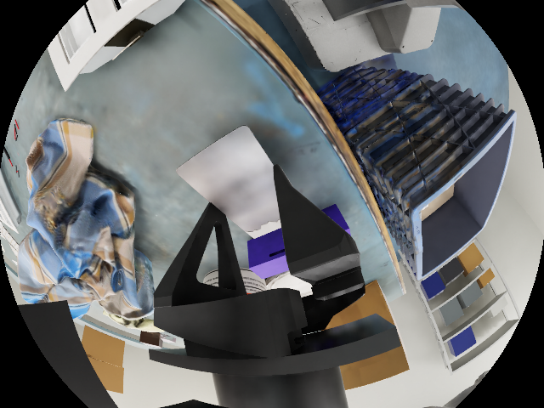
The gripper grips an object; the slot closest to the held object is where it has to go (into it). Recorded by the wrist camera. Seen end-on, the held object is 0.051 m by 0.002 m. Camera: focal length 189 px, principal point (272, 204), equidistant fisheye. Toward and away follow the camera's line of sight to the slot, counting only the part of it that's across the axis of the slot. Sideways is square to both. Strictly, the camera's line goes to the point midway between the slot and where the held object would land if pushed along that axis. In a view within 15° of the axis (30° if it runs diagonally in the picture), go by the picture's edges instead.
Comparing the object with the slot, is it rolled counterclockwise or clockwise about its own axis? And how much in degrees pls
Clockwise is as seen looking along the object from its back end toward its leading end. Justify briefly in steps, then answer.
Across its leading end, its midline runs from (254, 238) to (305, 216)
Matched to the slot, that would run from (254, 238) to (305, 215)
So it's rolled about 2° clockwise
=> Clockwise, 2°

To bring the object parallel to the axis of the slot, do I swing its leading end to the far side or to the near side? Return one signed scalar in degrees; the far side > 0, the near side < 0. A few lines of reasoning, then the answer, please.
If it were straight, the object would be seen about 44° from end-on
It's seen about 38° from end-on
Its back end leans 44 - 38 = 6° to the near side, so its leading end points to the far side
=> -6

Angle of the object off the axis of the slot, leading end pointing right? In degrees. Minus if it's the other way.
5

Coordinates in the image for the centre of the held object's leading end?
(278, 227)

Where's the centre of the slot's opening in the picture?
(292, 246)

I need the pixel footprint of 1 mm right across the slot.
1.0

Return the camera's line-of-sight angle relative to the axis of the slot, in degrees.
37°

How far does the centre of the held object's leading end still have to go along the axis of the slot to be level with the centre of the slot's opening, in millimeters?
34.4 mm

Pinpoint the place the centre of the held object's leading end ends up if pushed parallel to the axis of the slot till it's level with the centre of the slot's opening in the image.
(292, 247)
